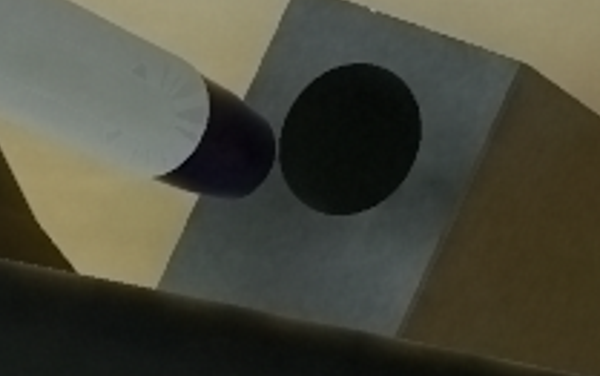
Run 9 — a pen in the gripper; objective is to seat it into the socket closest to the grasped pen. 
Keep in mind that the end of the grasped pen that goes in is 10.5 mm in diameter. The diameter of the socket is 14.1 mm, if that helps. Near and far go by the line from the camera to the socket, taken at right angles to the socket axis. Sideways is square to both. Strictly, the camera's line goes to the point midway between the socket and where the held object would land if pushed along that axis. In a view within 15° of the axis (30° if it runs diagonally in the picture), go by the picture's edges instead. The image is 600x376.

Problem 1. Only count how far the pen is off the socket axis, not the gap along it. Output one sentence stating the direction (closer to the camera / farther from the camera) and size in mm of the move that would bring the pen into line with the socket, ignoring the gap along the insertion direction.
Move it 1.9 mm closer to the camera.
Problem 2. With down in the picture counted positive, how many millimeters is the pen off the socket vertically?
6.0 mm
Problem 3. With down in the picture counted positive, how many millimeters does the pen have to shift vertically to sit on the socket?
-6.0 mm
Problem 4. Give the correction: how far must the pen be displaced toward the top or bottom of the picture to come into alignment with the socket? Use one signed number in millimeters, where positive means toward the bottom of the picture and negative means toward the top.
-6.0 mm
